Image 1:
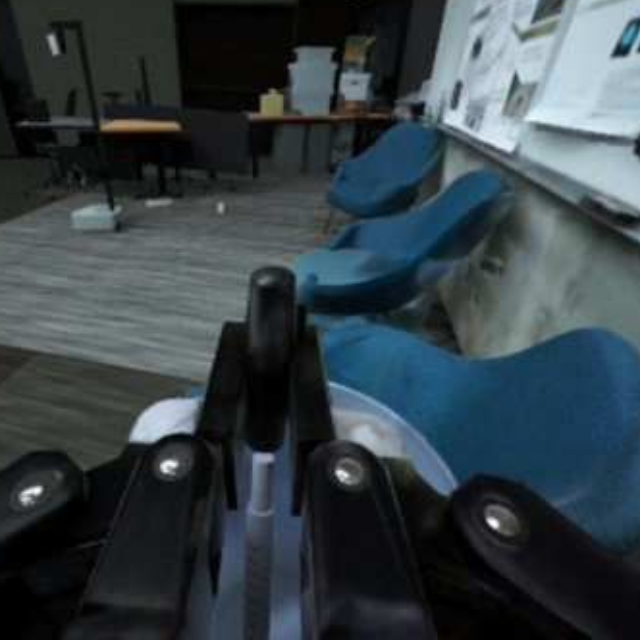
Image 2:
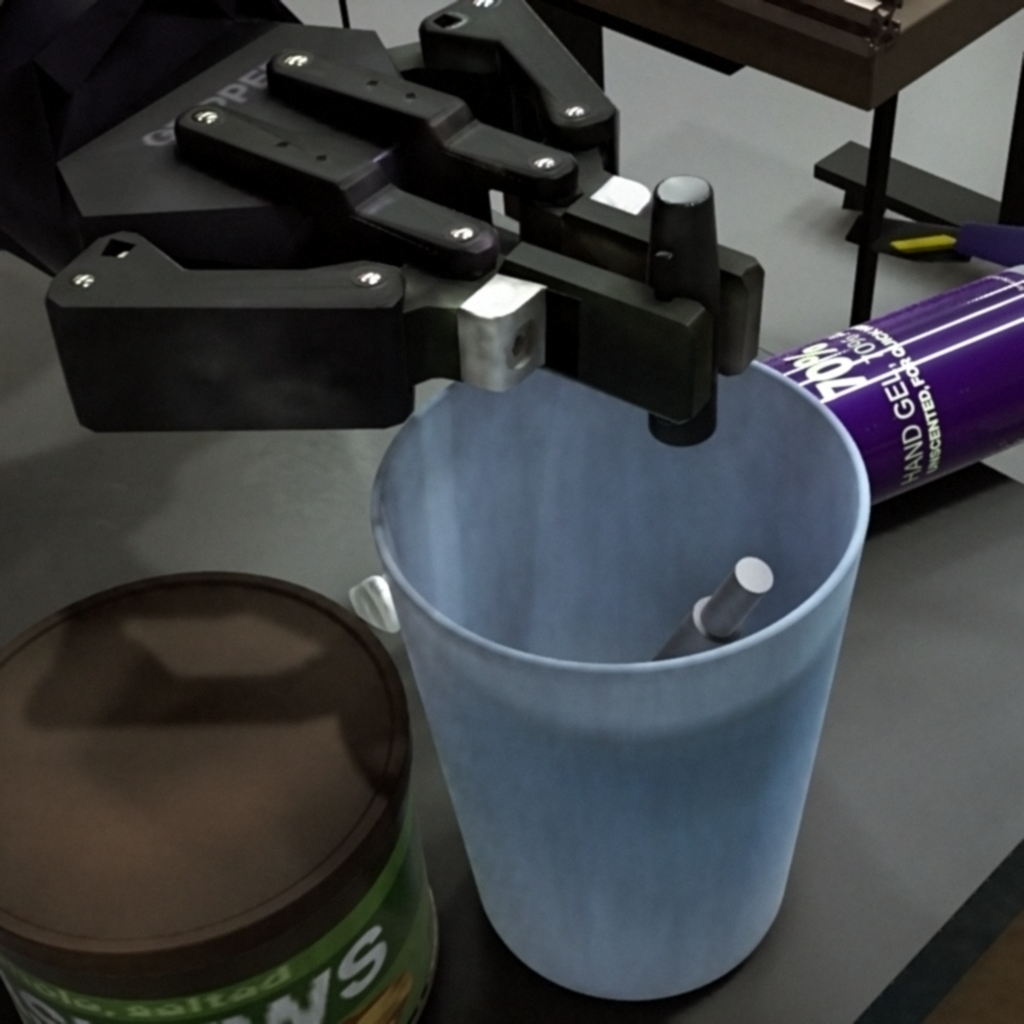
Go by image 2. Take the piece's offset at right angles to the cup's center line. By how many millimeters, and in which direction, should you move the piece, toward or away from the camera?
3.2 mm toward the camera

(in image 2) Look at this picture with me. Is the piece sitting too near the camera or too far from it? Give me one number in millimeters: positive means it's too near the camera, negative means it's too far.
-3.2 mm

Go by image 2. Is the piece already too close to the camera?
No

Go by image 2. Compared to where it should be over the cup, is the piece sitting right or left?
right

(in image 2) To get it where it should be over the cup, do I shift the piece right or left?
left
